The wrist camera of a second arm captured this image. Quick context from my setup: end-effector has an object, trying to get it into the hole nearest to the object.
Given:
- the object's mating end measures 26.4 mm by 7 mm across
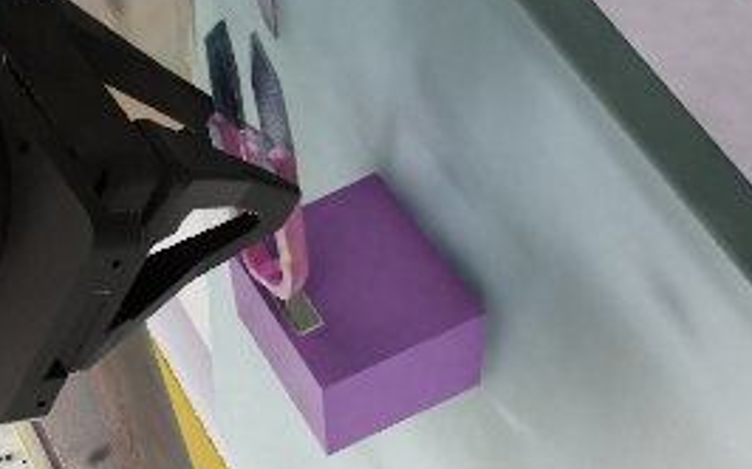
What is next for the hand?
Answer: Twist the object 16 deg clockwise, as seen from its tail end. Move the object 3.3 mm right and 1.7 mm away from the camera. Then slide it straight in.
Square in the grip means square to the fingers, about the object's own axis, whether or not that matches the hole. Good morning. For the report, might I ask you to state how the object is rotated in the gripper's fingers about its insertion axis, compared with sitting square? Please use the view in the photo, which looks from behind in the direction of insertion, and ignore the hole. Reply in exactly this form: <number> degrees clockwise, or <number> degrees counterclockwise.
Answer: 12 degrees counterclockwise
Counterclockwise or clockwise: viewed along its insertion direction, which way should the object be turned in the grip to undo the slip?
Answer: It should be turned clockwise in the grip.
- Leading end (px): [276, 282]
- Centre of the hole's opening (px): [288, 296]
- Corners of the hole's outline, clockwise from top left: [256, 271], [279, 260], [321, 321], [297, 333]
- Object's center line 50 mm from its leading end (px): [257, 176]
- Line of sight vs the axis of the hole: 36 deg
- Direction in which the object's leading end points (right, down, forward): [0.23, 0.56, 0.80]
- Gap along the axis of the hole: 10.4 mm
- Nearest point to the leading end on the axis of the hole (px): [286, 276]
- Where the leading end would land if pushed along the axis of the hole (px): [278, 301]
